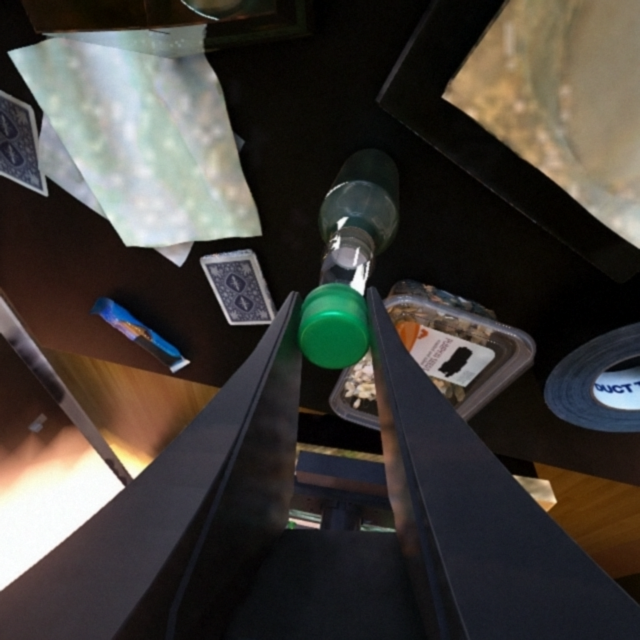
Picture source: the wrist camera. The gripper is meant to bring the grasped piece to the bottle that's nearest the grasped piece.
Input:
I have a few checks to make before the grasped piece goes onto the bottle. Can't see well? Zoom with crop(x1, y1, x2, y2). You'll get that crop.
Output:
crop(260, 230, 430, 400)
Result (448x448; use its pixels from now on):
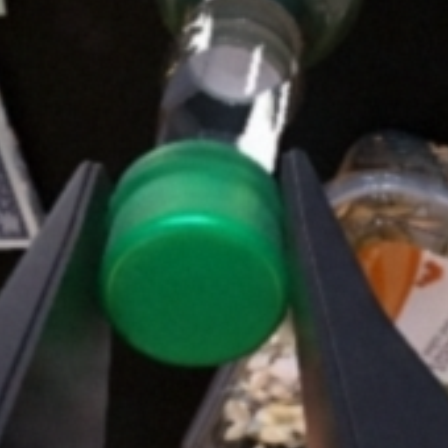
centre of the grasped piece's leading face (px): (197, 216)
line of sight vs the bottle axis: 33 deg
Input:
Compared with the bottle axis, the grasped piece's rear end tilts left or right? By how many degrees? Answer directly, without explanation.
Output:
6 deg right
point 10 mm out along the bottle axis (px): (208, 174)
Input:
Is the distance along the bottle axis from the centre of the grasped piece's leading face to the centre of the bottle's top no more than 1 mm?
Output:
no
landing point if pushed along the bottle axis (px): (214, 151)
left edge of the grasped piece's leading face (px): (111, 200)
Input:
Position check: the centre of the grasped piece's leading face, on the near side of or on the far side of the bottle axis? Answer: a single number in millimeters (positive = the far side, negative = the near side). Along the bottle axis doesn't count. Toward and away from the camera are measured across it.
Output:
2.3
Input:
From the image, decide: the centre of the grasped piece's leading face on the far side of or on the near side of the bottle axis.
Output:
far side
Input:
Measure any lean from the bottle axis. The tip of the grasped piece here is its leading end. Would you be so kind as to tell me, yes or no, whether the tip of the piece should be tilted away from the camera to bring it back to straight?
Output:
No
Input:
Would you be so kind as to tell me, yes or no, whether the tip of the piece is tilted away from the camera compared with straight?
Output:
Yes
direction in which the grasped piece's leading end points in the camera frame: [0.07, -0.56, 0.83]
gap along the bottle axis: 17.8 mm
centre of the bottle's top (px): (216, 139)
